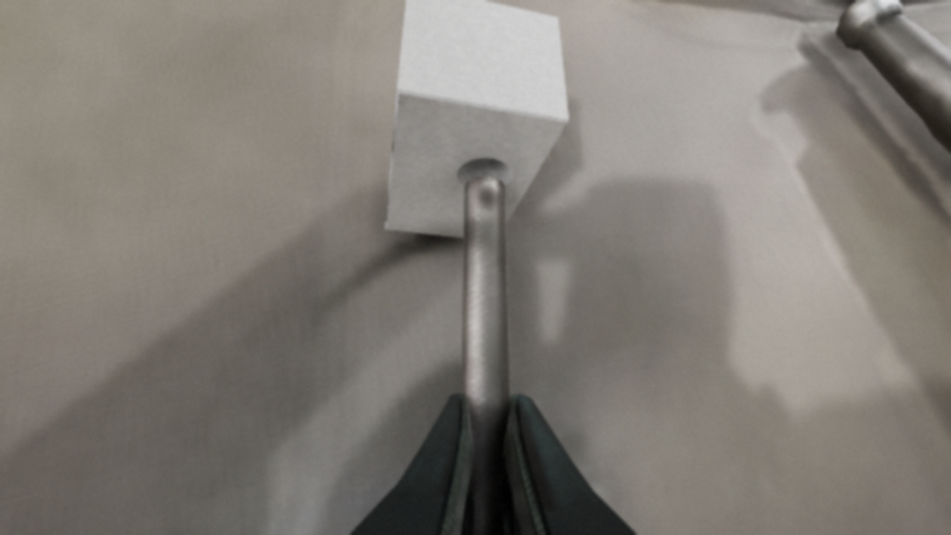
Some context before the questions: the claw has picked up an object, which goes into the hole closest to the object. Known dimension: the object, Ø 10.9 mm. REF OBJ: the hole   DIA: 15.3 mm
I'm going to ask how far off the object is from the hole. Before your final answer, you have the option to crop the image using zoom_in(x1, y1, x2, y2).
zoom_in(340, 100, 570, 330)
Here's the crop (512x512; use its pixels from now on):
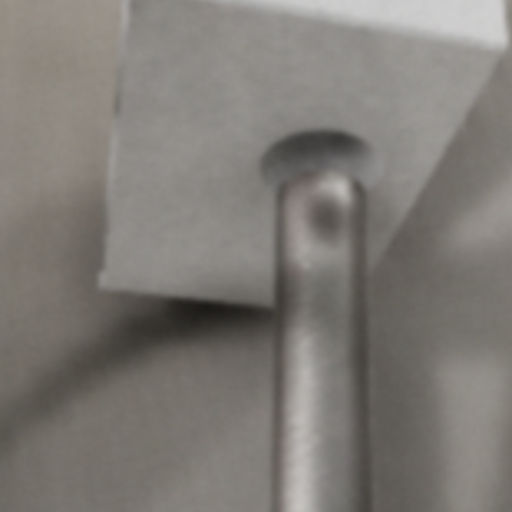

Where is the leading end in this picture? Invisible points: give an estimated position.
(321,191)

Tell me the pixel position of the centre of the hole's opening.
(321,169)

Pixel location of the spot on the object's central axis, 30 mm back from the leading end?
(322,431)

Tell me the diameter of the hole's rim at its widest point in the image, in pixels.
123 px

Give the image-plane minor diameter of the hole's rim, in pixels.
73 px

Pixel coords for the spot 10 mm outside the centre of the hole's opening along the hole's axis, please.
(321,237)

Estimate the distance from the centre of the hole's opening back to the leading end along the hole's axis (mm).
5.6 mm

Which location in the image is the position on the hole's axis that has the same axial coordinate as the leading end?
(321,207)

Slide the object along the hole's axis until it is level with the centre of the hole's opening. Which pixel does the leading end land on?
(321,153)

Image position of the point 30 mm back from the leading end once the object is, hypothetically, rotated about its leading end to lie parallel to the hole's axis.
(322,427)

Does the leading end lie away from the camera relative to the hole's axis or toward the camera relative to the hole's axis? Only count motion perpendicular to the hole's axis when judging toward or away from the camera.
Toward

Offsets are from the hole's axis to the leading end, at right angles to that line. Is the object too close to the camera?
Yes.

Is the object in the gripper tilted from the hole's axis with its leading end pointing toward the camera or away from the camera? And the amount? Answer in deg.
Toward, 3°

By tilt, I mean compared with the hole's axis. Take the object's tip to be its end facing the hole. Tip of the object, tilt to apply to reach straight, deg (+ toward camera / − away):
-3°

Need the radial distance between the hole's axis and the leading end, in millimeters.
3.2 mm
